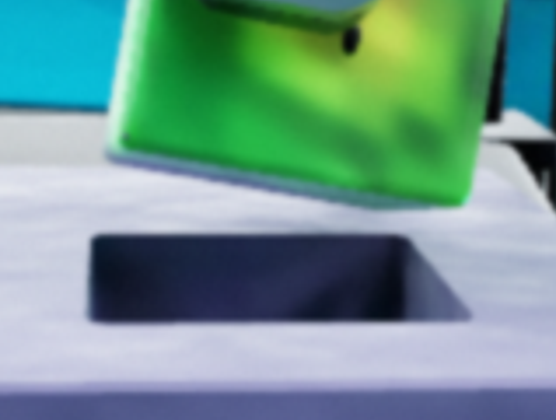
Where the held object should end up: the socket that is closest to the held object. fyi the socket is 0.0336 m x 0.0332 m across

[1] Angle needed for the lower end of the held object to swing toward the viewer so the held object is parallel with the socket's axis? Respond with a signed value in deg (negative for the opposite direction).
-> -14

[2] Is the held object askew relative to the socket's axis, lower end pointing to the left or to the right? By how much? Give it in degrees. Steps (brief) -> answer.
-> Lower end at (268, 185)
10 mm back along its center line: (286, 84)
If it were straight, that would be at (271, 82)
The difference has a component of 14.7 px to the right
At about 10.33 px/mm, that's 14.7 / 10.33 = 1.4 mm
Its top leans asin(1.4 / 10) = 8° that way, so its lower end points to the left
Answer: left, 8°

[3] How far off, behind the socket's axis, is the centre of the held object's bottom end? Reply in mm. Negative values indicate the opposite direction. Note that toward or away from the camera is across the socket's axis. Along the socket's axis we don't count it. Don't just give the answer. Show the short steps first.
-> Lower end at (268, 185), socket at (264, 273)
Gap along the axis ≈ 7.2 mm
Pushed straight in, it lands at (266, 256)
Its miss has a component of 16.9 px away from the viewer
Scale that way ≈ 2.53 px/mm
Offset = 16.9 / 2.53 = 6.7 mm
Answer: 6.7

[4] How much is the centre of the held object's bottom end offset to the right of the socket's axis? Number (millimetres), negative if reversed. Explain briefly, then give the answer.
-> Lower end at (268, 185), socket at (264, 273)
Gap along the axis ≈ 7.2 mm
Pushed straight in, it lands at (266, 256)
Its miss has a component of 1.5 px to the right
Scale that way ≈ 10.34 px/mm
Offset = 1.5 / 10.34 = 0.1 mm
Answer: 0.1

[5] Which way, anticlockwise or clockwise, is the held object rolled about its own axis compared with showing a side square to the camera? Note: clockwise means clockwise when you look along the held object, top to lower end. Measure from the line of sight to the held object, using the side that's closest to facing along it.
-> anticlockwise
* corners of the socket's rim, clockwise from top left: (88, 233), (404, 233), (483, 322), (85, 324)
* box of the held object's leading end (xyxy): [96, 147, 476, 214]
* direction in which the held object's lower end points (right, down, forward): [-0.17, 0.99, 0.00]
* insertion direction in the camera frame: [-0.02, 0.97, 0.25]
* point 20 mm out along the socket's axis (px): (270, 60)
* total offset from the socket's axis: 6.7 mm
